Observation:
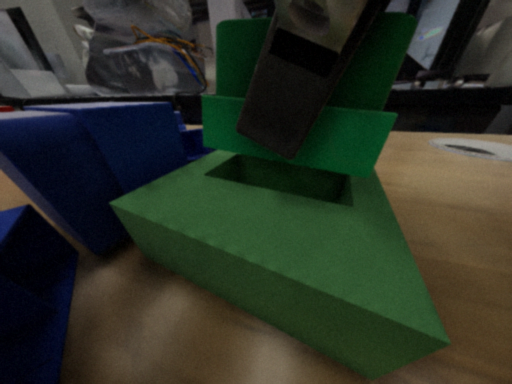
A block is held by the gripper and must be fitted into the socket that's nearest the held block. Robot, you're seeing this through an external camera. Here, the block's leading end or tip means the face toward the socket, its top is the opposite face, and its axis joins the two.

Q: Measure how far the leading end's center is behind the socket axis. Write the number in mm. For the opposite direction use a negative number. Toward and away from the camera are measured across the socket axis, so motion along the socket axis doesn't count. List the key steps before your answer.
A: Leading end at x=282, y=153, socket at x=277, y=172
Gap along the axis ≈ 9.8 mm
Pushed straight in, it lands at x=280, y=173
Its miss has a component of 0.8 px toward the viewer
Scale that way ≈ 0.88 px/mm
Offset = 0.8 / 0.88 = 0.9 mm
=> -0.9

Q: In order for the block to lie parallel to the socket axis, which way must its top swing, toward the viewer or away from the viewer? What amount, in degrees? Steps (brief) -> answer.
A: Leading end at x=282, y=153
10 mm back along its center line: x=286, y=130
If it were straight, that would be at x=283, y=130
The difference has a component of 0.7 px away from the viewer
At about 0.49 px/mm, that's 0.7 / 0.49 = 1.4 mm
Its top leans asin(1.4 / 10) = 8° that way, so its leading end points toward the viewer
=> Toward, 8 deg

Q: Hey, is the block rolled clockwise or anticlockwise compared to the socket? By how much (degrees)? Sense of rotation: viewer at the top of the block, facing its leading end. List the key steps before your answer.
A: Across its leading end, its midline runs from x=221, y=142 to x=358, y=167
Matched to the socket, that would run from x=224, y=142 to x=359, y=168
So it's rolled about 5° anticlockwise
=> Anticlockwise, 5 deg

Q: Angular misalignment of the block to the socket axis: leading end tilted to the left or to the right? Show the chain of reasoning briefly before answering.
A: Leading end at x=282, y=153
10 mm back along its center line: x=286, y=130
If it were straight, that would be at x=283, y=130
The difference has a component of 2.7 px to the right
At about 2.38 px/mm, that's 2.7 / 2.38 = 1.1 mm
Its top leans asin(1.1 / 10) = 6° that way, so its leading end points to the left
=> Left

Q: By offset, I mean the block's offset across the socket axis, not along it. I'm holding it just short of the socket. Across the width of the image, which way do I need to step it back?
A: To the left.

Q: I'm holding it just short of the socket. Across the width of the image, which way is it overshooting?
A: To the right.

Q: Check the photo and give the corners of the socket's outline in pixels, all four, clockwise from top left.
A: x=202, y=175, x=237, y=153, x=349, y=169, x=353, y=207

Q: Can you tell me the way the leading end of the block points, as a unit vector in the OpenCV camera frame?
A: [-0.11, 0.89, 0.44]

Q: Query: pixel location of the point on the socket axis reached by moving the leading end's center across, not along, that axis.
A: x=278, y=152
